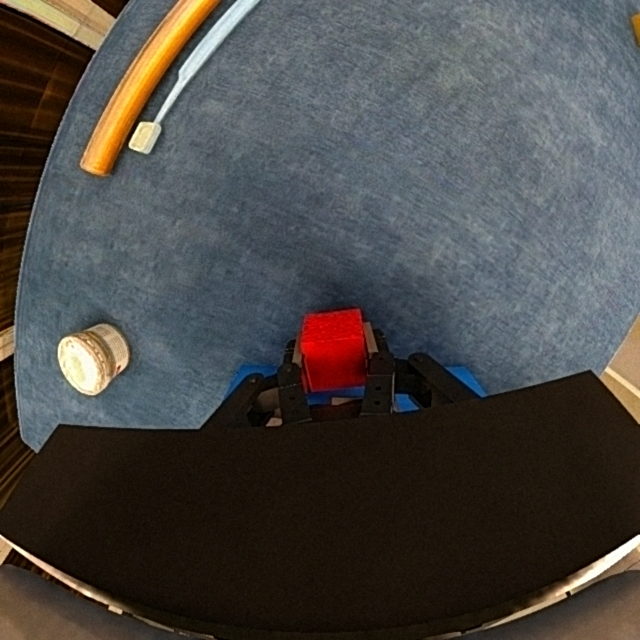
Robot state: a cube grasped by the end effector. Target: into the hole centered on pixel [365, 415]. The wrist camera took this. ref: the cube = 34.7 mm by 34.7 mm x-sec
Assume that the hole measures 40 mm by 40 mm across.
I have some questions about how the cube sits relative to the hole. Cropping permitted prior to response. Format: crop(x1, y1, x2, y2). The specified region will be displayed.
crop(270, 290, 460, 480)
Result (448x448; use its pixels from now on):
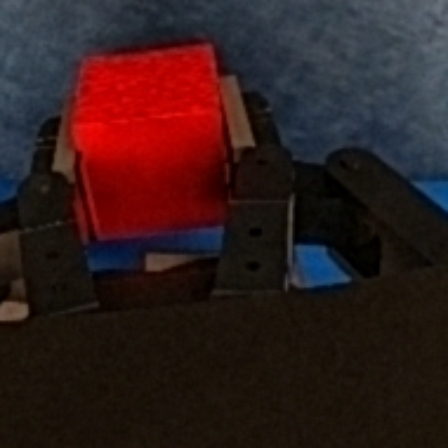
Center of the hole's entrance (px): (225, 297)
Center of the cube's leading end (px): (163, 193)
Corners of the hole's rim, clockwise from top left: (146, 253), (288, 253), (315, 345), (146, 347)
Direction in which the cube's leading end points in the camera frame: [0.16, 0.88, 0.45]
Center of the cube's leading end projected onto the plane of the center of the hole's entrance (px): (161, 244)

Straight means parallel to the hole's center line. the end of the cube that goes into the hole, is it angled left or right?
right

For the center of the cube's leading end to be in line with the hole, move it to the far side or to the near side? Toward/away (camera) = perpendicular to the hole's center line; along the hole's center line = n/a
Near side

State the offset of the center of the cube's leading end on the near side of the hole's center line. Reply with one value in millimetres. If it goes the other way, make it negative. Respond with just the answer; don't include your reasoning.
-23.2

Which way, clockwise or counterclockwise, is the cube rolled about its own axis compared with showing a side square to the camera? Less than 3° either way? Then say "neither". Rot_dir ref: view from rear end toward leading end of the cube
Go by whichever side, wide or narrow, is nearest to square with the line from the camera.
Clockwise

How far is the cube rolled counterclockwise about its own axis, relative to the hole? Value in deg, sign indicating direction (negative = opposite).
-1

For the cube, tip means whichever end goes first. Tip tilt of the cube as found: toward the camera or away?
As found, the tip is tilted 9° away from the camera.

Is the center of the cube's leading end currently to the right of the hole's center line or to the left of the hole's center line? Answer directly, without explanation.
Left

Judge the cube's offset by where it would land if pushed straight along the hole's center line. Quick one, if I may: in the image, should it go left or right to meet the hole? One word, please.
right
